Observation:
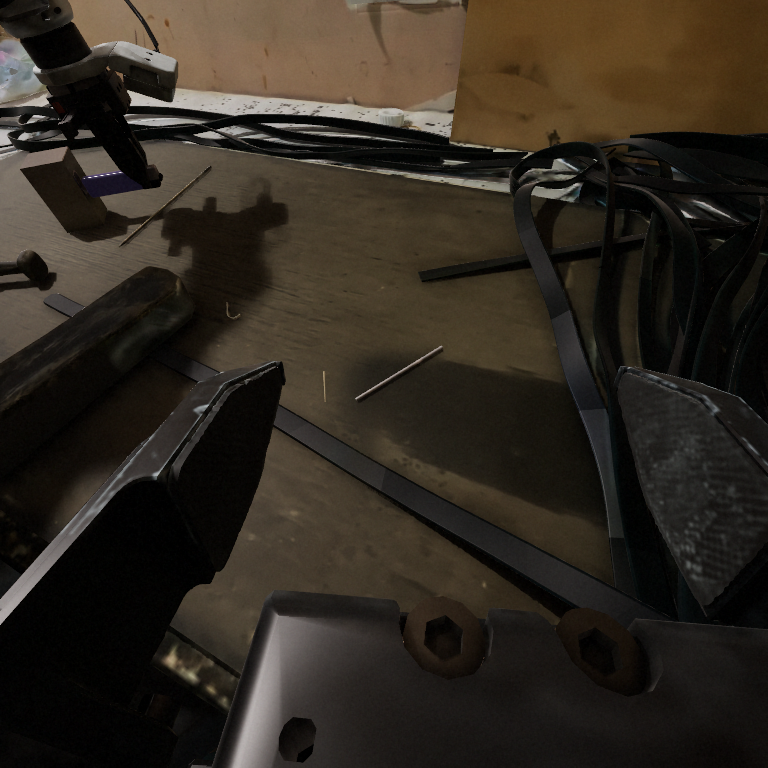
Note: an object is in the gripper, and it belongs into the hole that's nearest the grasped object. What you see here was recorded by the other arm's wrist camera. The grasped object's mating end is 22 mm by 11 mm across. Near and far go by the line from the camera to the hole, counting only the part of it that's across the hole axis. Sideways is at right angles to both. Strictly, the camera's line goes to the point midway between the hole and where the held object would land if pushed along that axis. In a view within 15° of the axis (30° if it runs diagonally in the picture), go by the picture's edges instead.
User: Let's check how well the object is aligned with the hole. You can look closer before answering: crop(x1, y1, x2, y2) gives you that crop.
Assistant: crop(40, 130, 150, 240)
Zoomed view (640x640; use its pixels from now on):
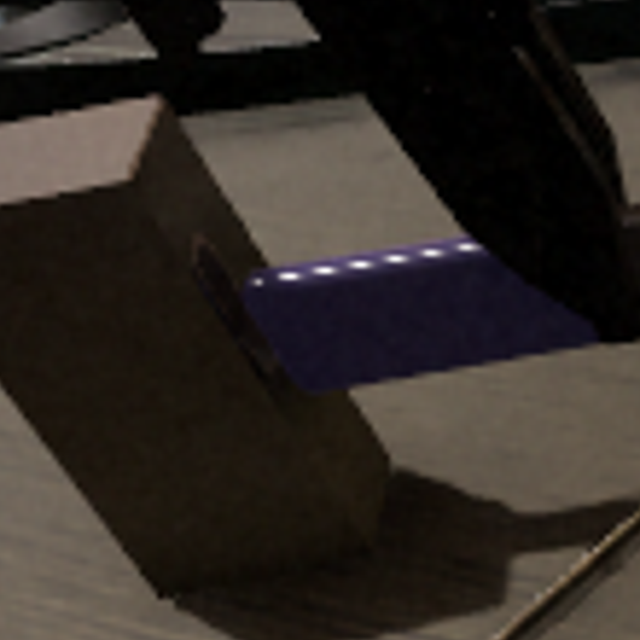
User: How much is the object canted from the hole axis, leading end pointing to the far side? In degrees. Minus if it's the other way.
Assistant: +4
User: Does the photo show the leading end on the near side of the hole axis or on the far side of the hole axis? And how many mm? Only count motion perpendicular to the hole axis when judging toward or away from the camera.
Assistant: Can't tell exactly from this view: somewhere between 2.0 mm to the near side and 11.0 mm to the far side. I'd look again from closer, or from another side.
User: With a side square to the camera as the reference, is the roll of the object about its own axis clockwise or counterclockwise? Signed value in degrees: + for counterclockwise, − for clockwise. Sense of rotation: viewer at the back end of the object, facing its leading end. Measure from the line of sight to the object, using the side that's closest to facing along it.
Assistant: +19
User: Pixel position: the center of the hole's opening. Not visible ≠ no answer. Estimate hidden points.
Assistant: (237, 309)
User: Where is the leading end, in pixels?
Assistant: (269, 336)
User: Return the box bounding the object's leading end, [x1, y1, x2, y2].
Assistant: [234, 278, 303, 392]
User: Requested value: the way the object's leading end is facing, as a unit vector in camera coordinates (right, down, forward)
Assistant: [-0.97, 0.23, -0.10]
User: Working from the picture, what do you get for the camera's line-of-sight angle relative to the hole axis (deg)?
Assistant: 71
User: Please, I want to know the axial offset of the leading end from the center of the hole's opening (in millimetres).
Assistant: 1.6
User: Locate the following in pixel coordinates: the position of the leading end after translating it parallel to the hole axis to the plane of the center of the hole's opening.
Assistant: (261, 337)
